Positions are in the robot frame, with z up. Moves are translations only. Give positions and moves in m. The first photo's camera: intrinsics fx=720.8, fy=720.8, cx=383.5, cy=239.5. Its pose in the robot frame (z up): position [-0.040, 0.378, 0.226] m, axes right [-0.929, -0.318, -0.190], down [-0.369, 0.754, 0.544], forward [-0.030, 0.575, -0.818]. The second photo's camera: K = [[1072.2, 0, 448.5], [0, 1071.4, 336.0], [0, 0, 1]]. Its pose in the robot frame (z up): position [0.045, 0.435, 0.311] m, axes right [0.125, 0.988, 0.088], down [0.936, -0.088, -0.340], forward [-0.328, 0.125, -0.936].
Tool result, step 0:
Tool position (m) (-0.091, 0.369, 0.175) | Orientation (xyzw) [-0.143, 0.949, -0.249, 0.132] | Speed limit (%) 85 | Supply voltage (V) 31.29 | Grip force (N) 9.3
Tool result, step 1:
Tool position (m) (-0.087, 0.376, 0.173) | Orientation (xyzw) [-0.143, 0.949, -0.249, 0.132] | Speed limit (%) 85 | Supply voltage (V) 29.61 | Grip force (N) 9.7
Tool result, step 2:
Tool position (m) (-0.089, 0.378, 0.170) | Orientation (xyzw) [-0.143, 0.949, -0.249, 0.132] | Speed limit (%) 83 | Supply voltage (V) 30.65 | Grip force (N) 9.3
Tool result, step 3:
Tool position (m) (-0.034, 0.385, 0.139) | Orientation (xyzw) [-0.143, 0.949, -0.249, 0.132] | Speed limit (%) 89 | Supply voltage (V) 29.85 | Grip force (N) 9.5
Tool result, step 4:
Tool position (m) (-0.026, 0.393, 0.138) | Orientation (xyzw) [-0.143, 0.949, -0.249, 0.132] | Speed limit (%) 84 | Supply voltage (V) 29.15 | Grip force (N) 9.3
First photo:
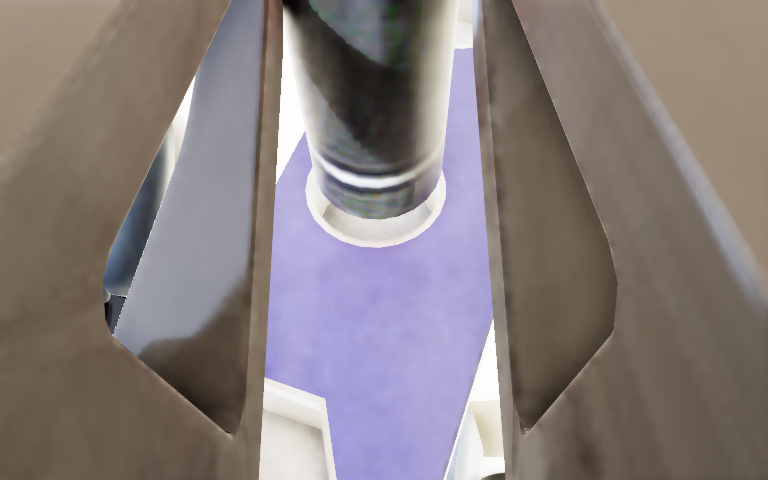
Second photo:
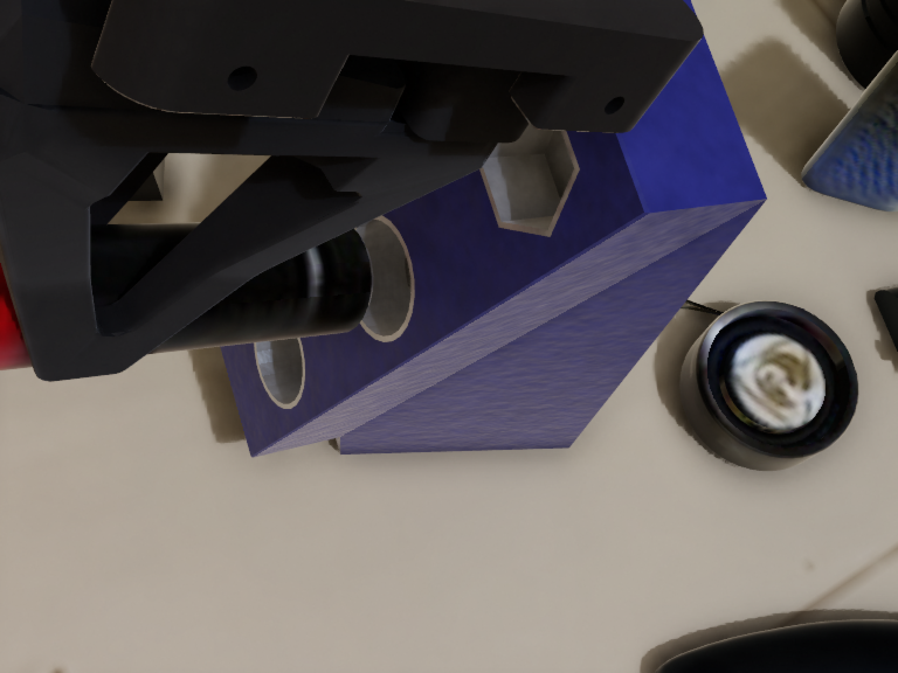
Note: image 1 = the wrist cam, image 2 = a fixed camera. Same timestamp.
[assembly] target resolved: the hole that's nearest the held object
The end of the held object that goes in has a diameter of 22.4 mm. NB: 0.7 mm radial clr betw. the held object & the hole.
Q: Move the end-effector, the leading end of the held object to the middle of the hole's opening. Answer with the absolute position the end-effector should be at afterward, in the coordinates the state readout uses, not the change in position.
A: (-0.027, 0.400, 0.133)

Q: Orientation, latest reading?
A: [-0.143, 0.949, -0.249, 0.132]

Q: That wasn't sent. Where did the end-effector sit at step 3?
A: (-0.034, 0.385, 0.139)

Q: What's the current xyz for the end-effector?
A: (-0.026, 0.393, 0.138)
